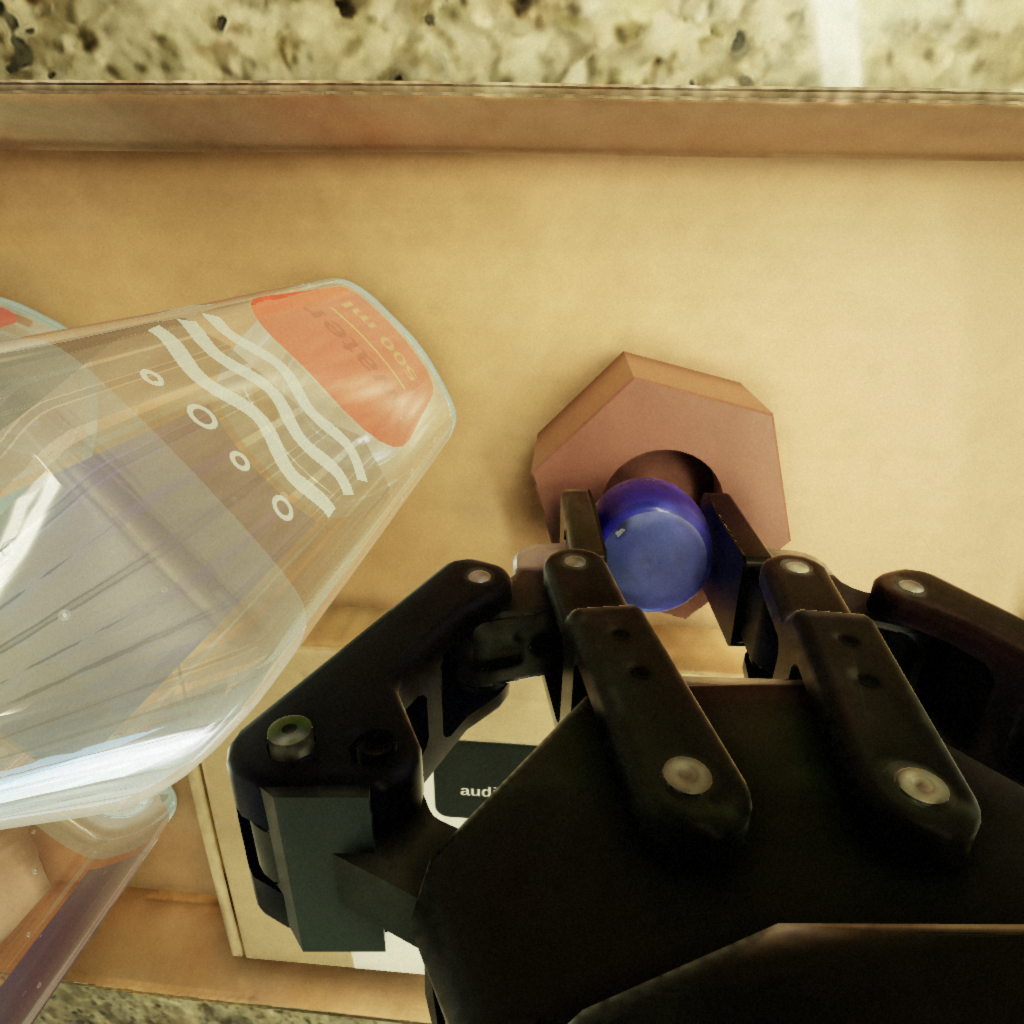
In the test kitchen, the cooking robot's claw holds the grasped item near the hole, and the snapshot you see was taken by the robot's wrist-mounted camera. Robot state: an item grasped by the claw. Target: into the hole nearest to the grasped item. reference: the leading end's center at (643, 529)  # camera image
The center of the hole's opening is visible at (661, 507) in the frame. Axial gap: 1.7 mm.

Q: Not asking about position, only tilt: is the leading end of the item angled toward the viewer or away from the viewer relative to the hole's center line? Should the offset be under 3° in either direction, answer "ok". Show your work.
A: Leading end at (643, 529)
20 mm back along its center line: (652, 558)
If it were straight, that would be at (651, 565)
The difference has a component of 6.2 px toward the viewer
At about 3.75 px/mm, that's 6.2 / 3.75 = 1.7 mm
Its back end leans asin(1.7 / 20) = 5° that way, so its leading end points away from the viewer
Answer: away
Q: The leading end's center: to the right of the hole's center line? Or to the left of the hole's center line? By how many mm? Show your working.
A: Leading end at (643, 529), hole at (661, 507)
Gap along the axis ≈ 1.7 mm
Pushed straight in, it lands at (642, 527)
Its miss has a component of 23.7 px to the left
Scale that way ≈ 3.85 px/mm
Offset = 23.7 / 3.85 = 6.2 mm
Answer: left, 6.2 mm
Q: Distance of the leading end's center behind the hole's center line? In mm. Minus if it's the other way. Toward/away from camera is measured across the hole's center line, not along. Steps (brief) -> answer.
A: Leading end at (643, 529), hole at (661, 507)
Gap along the axis ≈ 1.7 mm
Pushed straight in, it lands at (642, 527)
Its miss has a component of 14.3 px away from the viewer
Scale that way ≈ 3.43 px/mm
Offset = 14.3 / 3.43 = 4.2 mm
Answer: +4.2
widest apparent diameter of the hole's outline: 124 px
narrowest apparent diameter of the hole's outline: 110 px
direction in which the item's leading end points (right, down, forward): [0.08, -0.31, 0.95]
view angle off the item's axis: 21°
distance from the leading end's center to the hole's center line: 7.4 mm
